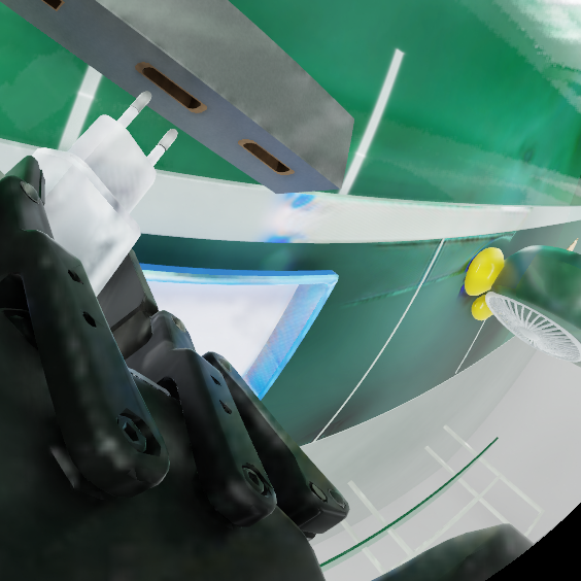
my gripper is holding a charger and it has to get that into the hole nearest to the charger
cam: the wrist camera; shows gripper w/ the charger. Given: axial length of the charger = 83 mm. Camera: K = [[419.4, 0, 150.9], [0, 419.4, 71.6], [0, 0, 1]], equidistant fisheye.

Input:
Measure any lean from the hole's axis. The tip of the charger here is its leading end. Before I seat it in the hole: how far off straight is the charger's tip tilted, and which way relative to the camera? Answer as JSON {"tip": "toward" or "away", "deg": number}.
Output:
{"tip": "away", "deg": 5}
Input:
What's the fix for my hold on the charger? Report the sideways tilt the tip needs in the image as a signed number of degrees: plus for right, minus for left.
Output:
-14°
